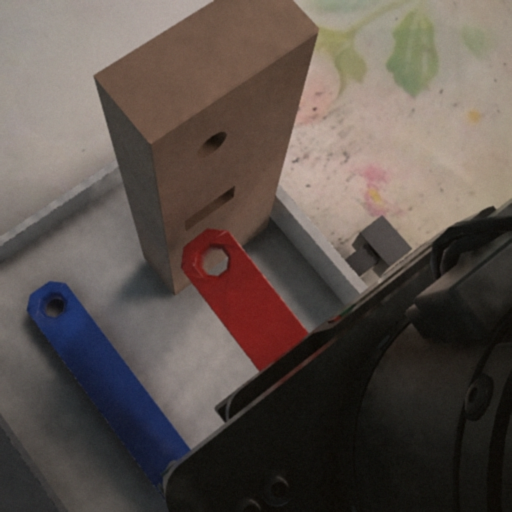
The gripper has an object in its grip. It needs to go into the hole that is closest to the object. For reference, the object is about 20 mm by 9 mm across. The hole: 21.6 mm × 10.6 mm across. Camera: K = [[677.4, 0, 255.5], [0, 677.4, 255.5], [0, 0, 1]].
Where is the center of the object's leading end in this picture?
(197, 239)
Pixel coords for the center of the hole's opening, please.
(210, 208)
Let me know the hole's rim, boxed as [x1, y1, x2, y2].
[184, 185, 235, 231]
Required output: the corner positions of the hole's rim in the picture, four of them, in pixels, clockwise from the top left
(184, 221), (235, 185), (233, 197), (185, 231)
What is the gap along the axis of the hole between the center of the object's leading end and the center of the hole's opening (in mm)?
7.1
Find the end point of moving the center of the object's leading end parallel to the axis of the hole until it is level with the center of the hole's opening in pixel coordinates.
(184, 223)
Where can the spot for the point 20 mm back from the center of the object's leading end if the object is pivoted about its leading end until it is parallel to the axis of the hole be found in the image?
(234, 284)
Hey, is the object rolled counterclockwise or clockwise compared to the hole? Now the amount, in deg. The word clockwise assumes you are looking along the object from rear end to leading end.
15° counterclockwise
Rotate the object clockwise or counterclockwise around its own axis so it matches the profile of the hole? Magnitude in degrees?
15° clockwise
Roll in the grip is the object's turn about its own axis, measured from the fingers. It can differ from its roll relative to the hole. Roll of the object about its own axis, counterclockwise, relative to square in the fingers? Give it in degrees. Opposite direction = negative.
15
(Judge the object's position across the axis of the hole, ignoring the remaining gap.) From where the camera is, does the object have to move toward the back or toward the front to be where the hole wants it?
back
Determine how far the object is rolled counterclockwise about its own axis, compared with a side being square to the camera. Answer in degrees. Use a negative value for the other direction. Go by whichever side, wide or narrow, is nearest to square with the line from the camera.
4
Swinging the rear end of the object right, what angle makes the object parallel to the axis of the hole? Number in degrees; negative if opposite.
1
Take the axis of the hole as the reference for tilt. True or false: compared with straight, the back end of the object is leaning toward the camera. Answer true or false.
false
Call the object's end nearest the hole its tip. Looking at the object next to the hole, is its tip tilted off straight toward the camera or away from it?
Its tip is tilted off toward the camera.
